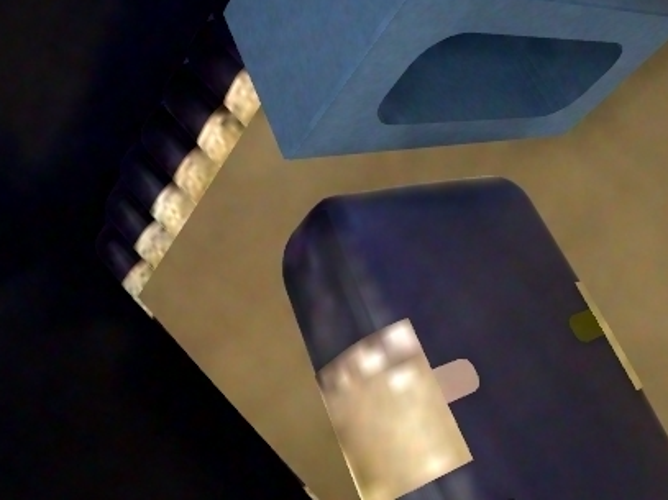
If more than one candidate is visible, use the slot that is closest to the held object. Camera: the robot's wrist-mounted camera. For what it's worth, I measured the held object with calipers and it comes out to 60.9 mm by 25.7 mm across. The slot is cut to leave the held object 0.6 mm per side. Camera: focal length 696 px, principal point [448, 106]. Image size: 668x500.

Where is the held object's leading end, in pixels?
[400, 198]

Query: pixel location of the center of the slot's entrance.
[511, 81]

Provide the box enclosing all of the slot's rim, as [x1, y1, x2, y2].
[360, 29, 636, 127]

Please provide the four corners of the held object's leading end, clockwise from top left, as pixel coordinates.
[321, 187], [499, 168], [459, 206], [284, 233]

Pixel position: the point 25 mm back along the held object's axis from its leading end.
[451, 302]

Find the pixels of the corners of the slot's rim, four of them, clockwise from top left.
[437, 29], [636, 43], [560, 115], [360, 127]

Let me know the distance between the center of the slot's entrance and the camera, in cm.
14.5 cm

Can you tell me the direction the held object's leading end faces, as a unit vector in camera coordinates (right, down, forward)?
[-0.44, -0.79, 0.44]

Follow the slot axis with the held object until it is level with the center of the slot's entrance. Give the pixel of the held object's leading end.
[388, 173]

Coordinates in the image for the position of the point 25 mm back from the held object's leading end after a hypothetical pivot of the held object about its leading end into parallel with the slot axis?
[451, 302]

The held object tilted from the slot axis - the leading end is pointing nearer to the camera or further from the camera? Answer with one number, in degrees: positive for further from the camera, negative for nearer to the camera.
1

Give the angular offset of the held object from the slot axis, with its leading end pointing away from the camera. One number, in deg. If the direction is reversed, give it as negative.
1

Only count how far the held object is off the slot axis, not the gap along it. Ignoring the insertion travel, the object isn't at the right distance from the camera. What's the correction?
Bring it closer to the camera.

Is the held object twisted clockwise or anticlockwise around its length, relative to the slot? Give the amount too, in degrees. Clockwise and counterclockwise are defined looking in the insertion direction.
Clockwise, 1 degree

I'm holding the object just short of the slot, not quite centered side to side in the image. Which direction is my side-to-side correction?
Rightward.
